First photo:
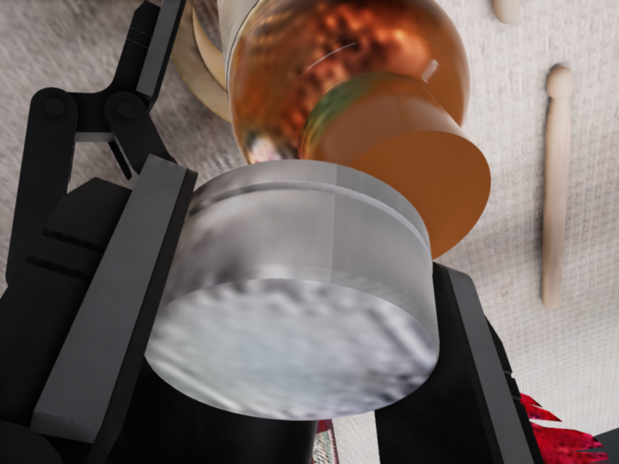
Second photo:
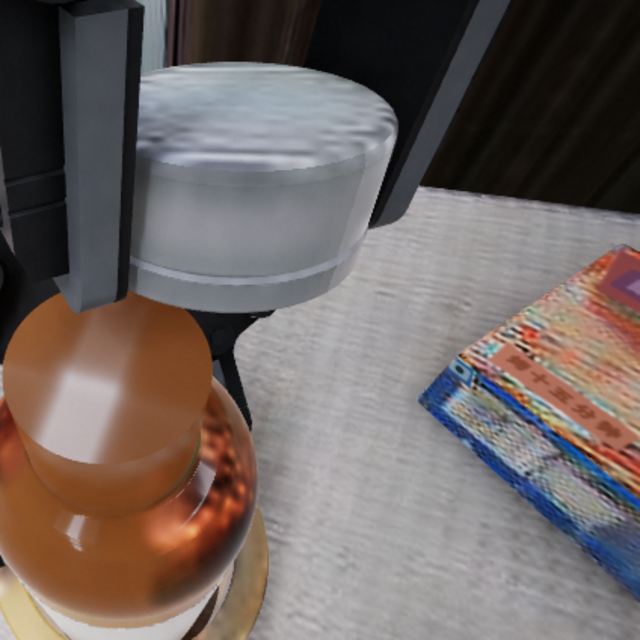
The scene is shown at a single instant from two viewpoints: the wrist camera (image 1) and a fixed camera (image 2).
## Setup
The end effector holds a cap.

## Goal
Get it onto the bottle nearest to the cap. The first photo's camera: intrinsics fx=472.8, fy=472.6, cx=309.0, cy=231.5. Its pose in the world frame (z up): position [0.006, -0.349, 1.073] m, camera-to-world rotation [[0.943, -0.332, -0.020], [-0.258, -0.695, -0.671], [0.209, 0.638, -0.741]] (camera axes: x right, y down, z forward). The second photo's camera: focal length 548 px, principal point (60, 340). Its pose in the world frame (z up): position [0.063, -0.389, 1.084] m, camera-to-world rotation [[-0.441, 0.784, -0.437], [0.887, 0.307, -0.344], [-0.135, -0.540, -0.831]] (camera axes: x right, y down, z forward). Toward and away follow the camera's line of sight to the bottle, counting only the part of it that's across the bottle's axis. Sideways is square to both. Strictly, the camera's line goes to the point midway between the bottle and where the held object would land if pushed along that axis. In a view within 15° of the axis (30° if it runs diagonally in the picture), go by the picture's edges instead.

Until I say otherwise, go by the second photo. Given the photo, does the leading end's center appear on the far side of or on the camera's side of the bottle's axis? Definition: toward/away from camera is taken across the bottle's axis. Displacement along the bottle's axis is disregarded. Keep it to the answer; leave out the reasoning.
Far side

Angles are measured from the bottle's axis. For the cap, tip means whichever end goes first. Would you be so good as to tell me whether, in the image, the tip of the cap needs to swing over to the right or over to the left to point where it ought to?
It needs to swing 2° over to the right.

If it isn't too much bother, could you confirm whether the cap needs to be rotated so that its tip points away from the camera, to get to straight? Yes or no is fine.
Yes

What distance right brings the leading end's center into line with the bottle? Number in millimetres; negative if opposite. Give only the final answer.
-16.6

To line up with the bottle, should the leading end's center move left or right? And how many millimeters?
16.6 mm left
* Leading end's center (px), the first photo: (299, 257)
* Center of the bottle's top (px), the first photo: (407, 210)
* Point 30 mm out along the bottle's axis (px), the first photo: (481, 334)
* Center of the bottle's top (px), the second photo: (104, 363)
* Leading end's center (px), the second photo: (213, 231)
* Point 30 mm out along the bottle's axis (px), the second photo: (86, 234)
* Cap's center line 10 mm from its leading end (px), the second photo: (222, 169)
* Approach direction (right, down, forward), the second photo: [0.14, 0.54, 0.83]
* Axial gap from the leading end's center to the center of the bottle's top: 12.4 mm
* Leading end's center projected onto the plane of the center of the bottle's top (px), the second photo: (206, 281)
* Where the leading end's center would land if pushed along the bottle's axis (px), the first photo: (286, 211)
